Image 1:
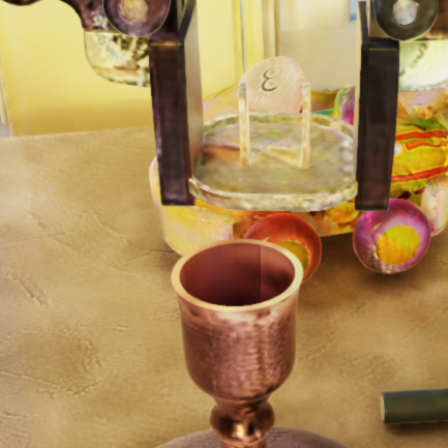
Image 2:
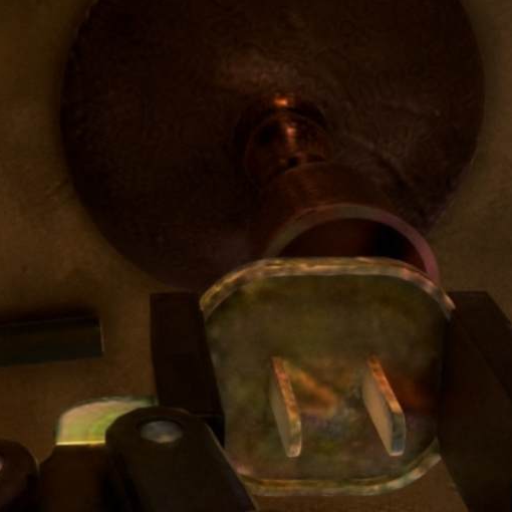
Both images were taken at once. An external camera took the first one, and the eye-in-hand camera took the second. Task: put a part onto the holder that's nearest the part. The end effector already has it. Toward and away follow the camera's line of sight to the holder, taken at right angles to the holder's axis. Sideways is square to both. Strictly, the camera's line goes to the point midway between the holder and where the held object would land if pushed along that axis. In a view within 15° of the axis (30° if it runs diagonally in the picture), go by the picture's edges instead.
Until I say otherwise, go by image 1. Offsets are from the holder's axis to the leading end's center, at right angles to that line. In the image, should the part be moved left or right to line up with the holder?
Left
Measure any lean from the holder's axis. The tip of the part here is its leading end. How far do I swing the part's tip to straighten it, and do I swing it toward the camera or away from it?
4.7°, toward the camera
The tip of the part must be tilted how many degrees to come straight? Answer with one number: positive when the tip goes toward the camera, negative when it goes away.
+4.7°
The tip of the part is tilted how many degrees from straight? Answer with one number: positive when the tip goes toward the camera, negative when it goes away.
-4.7°
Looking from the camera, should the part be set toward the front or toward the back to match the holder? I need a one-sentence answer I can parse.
It should be set toward the back.
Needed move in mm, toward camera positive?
-2.7 mm
